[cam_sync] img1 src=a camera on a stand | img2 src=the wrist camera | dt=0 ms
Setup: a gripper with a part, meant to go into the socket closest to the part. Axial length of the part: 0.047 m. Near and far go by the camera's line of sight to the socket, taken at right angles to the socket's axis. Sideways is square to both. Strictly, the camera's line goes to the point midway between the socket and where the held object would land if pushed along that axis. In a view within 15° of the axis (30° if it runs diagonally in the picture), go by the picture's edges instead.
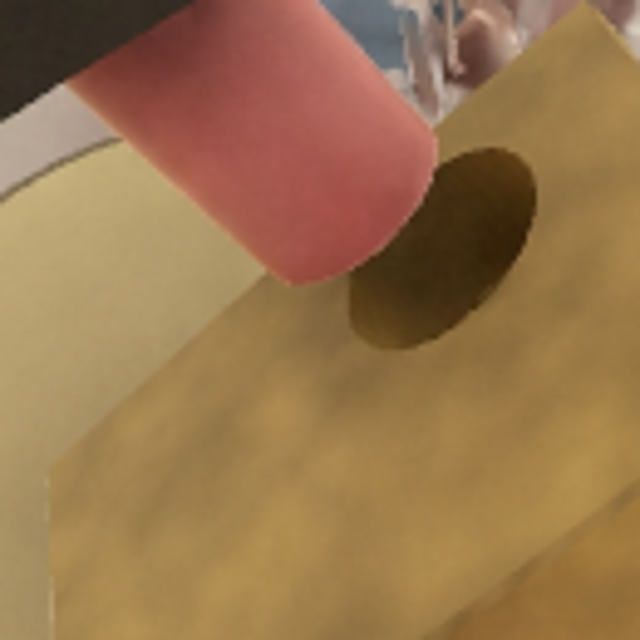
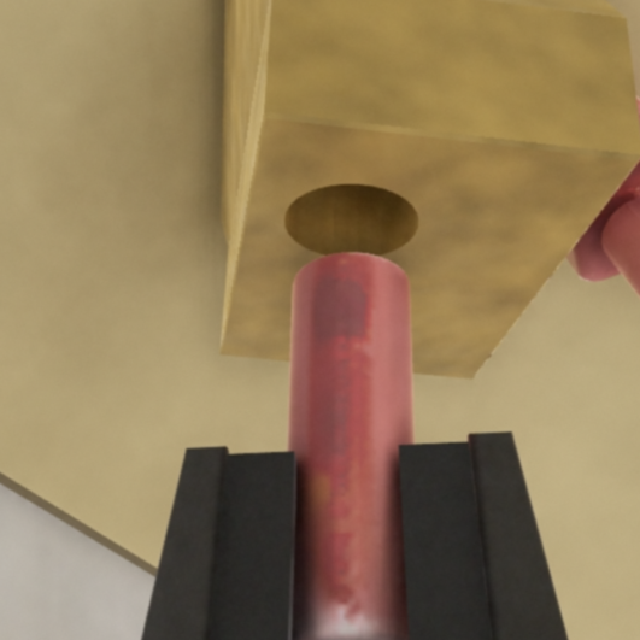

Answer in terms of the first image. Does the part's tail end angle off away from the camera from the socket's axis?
no
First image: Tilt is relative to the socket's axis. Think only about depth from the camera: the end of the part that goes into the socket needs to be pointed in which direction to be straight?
Toward the camera
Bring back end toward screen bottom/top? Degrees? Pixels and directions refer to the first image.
Toward screen bottom, 4°
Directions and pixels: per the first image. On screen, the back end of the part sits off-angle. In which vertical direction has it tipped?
Up
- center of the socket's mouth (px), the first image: (438, 246)
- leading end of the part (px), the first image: (359, 208)
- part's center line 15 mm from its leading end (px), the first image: (223, 66)
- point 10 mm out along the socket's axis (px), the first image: (349, 167)
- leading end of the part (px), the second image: (351, 278)
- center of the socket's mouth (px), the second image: (351, 223)
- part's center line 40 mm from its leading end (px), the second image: (351, 588)
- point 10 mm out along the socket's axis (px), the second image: (349, 291)
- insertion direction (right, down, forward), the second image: [0.06, -0.90, 0.43]
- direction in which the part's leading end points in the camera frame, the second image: [0.04, -0.86, 0.51]
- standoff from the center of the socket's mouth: 7.2 mm
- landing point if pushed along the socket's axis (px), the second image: (352, 230)
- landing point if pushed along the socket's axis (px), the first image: (423, 263)
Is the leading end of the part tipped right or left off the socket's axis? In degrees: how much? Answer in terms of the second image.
left, 1°
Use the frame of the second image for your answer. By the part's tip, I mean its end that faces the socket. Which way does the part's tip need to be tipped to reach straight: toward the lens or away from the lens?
Toward the lens, by 5°.
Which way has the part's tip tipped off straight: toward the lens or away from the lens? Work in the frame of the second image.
Away from the lens, by 5°.
